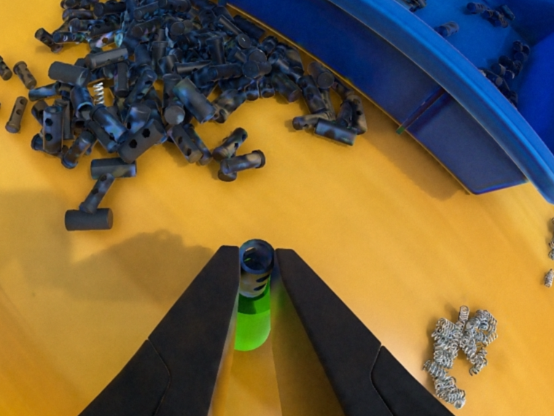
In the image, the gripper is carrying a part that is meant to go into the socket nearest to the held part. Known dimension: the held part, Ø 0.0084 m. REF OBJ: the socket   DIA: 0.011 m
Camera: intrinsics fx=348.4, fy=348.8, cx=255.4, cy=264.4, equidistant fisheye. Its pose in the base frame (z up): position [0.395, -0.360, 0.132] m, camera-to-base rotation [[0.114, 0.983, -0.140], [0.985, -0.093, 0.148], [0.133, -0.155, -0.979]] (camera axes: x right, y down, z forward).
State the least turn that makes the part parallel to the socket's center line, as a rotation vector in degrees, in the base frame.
[-1, -9, 0]
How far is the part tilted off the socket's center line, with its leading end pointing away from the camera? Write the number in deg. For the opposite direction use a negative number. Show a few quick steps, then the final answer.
Leading end at (250, 282)
10 mm back along its center line: (253, 269)
If it were straight, that would be at (253, 263)
The difference has a component of 5.6 px towards the camera
At about 3.58 px/mm, that's 5.6 / 3.58 = 1.6 mm
Its rear end leans asin(1.6 / 10) = 9° that way, so its leading end points away from the camera
Answer: 9
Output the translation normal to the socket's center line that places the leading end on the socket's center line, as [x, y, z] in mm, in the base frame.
[-1.7, 0.4, -0.7]
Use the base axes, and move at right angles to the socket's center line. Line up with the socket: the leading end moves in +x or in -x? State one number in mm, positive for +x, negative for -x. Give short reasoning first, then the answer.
Move right ≈ -0.1 mm, along [0.25, 0.96, 0.10]
Move away from the camera ≈ 1.9 mm, along [-0.89, 0.27, -0.36]
x: -0.1 × 0.25 + 1.9 × -0.89 = -1.7 mm
Answer: -1.7
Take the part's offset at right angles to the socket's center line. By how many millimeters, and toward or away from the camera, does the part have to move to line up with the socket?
1.9 mm away from the camera.
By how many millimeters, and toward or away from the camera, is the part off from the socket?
1.9 mm toward the camera.
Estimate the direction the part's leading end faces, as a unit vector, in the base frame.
[0.22, 0.01, -0.98]
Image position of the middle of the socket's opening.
(249, 283)
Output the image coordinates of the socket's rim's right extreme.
(269, 285)
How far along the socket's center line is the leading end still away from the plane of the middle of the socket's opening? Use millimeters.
3.8 mm
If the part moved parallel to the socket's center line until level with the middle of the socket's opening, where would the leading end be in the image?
(249, 289)
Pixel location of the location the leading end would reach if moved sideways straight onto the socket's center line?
(250, 276)
